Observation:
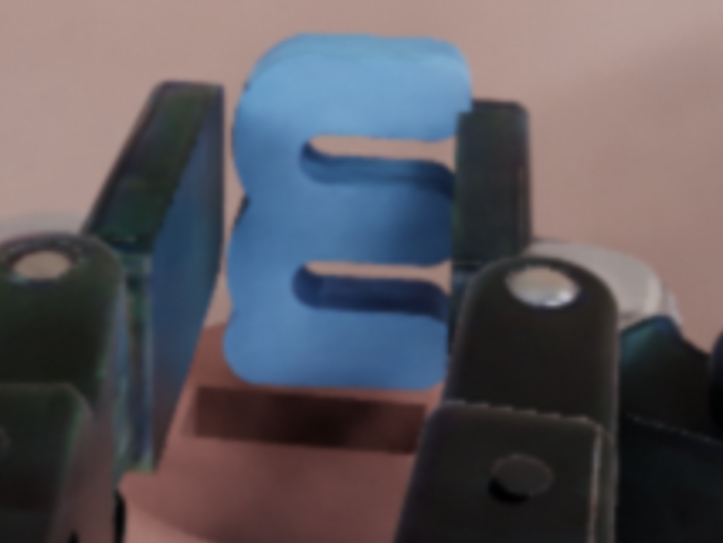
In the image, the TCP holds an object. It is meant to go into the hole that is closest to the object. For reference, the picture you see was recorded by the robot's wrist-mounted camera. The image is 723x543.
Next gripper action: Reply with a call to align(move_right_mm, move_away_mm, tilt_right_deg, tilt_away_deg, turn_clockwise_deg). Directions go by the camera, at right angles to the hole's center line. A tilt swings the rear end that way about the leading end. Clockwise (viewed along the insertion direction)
align(-3.0, 1.6, 0, -1, 2)
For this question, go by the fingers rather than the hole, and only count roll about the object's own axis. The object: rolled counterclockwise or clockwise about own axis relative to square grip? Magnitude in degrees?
counterclockwise, 1°
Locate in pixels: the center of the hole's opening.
[306, 419]
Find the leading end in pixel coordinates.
[336, 371]
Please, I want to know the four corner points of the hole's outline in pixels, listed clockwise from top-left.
[195, 385], [426, 404], [423, 456], [178, 435]
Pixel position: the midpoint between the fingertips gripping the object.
[349, 188]
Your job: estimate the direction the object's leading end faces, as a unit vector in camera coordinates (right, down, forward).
[-0.07, 0.98, 0.21]
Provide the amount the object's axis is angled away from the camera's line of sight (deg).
61°
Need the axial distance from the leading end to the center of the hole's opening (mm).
7.0 mm
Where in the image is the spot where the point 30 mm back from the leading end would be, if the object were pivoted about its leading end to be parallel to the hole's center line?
[351, 108]
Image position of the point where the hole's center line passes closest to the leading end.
[309, 362]
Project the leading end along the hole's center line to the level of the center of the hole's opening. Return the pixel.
[333, 429]
